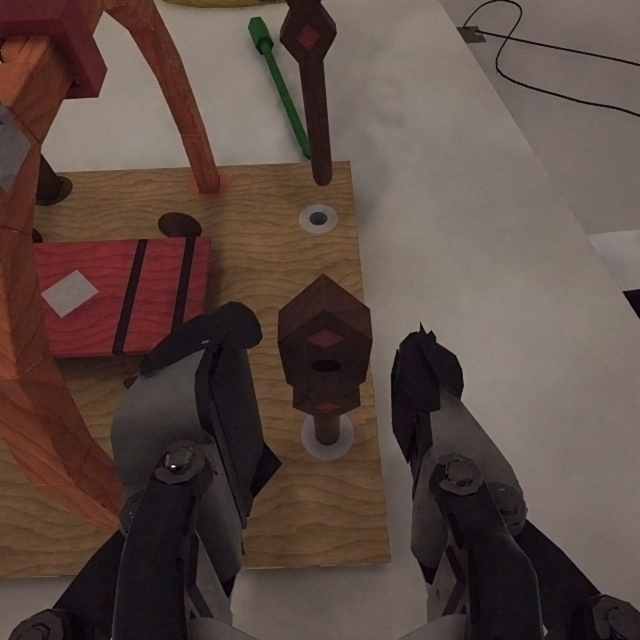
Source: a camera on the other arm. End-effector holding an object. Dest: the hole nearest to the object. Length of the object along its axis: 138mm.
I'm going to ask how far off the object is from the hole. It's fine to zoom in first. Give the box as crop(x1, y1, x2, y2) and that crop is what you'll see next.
crop(240, 100, 390, 250)
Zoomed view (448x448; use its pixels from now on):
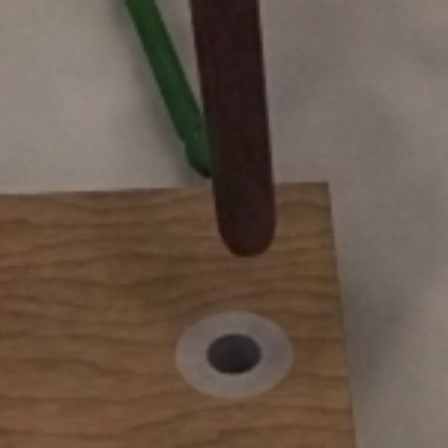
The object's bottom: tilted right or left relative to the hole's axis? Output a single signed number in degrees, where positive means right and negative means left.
4
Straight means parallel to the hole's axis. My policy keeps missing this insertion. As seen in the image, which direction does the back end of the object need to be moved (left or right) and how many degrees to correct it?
Right, 4 degrees
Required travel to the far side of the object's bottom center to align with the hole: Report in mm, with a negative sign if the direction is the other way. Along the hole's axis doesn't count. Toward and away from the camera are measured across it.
-0.8
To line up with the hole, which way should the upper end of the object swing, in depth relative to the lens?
Toward the lens
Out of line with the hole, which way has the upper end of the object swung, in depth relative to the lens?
Away from the lens
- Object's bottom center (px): [249, 242]
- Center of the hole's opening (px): [234, 354]
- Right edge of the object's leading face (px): [274, 240]
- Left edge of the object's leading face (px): [223, 245]
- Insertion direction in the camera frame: [0.02, 0.51, 0.86]
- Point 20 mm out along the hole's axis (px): [231, 279]
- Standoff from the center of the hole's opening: 28.0 mm
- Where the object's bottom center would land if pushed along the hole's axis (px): [251, 350]
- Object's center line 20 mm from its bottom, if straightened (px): [247, 151]
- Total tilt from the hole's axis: 6 deg
